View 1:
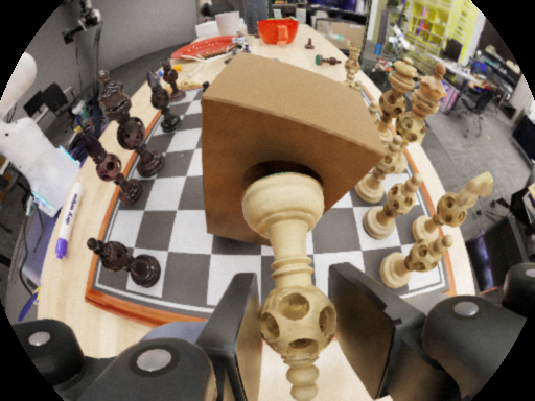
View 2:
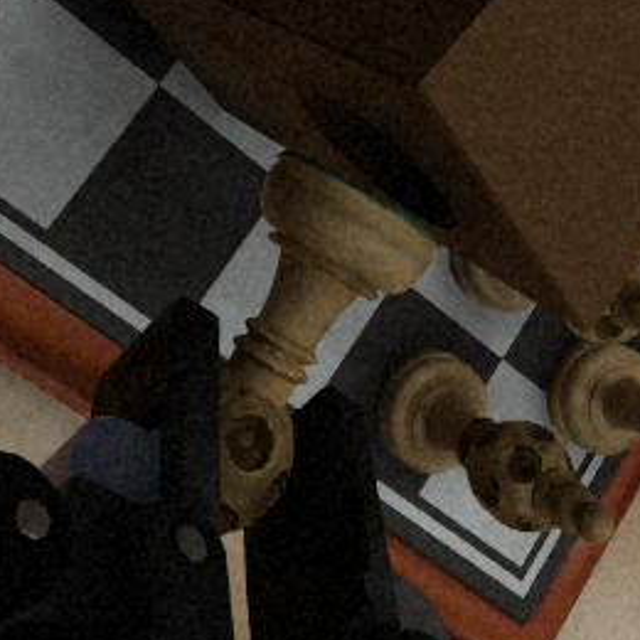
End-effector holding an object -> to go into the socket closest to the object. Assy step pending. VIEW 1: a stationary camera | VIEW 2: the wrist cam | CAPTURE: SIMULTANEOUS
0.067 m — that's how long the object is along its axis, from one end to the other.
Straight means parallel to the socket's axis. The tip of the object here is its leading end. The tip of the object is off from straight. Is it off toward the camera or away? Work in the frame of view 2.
toward
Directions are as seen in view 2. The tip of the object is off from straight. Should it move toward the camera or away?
away
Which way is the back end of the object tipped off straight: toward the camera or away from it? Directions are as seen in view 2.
The back end is tipped away from the camera.
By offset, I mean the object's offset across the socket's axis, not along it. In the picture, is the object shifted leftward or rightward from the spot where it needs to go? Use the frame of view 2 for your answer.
It's shifted rightward.
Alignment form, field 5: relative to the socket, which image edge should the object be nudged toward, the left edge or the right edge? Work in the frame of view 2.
Left edge
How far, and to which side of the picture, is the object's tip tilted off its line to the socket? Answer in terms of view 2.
12° to the left
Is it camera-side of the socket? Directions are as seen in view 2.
Yes.
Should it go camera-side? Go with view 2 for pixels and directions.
No.
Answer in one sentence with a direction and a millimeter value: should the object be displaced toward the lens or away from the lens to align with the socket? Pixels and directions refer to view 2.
It should be displaced 4 mm away from the lens.
